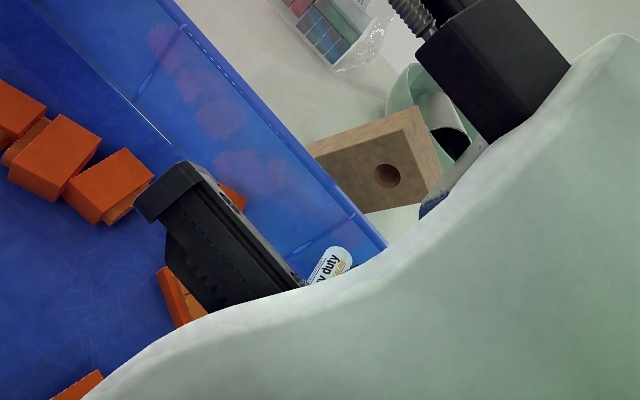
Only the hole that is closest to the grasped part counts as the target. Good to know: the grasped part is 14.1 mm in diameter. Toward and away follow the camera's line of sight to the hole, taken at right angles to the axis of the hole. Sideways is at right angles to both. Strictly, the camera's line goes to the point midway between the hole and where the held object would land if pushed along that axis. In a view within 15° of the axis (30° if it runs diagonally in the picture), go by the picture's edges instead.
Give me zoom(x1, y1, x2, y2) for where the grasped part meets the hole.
zoom(280, 80, 480, 280)
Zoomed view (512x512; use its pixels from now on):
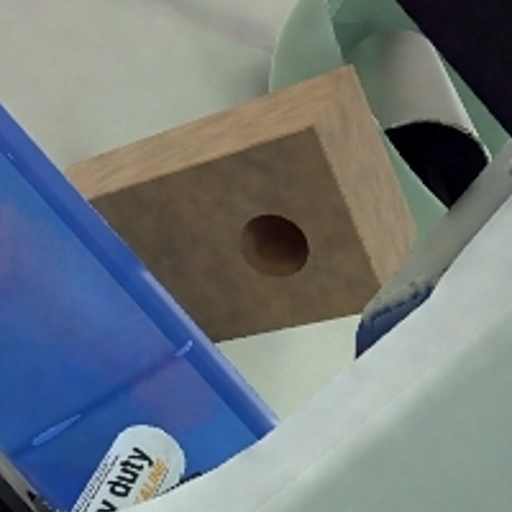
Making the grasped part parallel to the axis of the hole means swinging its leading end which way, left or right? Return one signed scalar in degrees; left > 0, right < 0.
-1
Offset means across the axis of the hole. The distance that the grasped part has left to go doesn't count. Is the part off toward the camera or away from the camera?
away from the camera
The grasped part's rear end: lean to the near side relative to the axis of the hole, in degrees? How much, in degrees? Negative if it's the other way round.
5
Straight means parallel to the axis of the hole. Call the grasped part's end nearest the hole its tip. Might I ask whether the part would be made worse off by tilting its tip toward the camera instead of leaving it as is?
No
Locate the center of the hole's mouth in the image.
(273, 246)
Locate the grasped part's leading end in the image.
(150, 454)
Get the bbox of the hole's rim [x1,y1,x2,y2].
[239, 214, 308, 277]
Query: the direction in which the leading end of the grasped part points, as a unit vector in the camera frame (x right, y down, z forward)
[0.37, -0.47, 0.80]
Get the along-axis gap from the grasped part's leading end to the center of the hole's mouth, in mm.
70.2
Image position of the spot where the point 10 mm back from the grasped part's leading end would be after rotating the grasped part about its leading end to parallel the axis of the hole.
(130, 489)
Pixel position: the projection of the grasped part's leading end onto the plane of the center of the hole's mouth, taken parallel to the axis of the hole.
(257, 271)
